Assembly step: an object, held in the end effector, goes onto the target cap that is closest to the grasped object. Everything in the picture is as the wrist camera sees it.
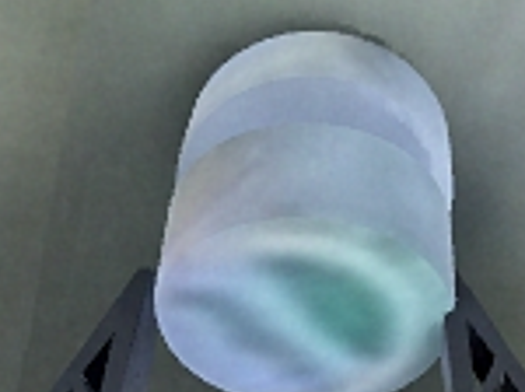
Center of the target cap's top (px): [312, 200]
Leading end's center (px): [309, 229]
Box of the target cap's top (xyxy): [176, 77, 450, 308]
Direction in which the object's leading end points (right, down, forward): [0.06, -0.56, 0.83]
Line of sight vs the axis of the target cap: 33°
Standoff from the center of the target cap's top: 6.5 mm
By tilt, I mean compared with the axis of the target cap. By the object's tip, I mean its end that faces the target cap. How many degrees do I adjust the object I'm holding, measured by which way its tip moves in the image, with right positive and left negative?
2°
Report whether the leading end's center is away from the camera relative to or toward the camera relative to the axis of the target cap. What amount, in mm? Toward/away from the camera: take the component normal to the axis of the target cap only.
0.3 mm toward
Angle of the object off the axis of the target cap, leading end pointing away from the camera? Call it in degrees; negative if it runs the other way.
-10
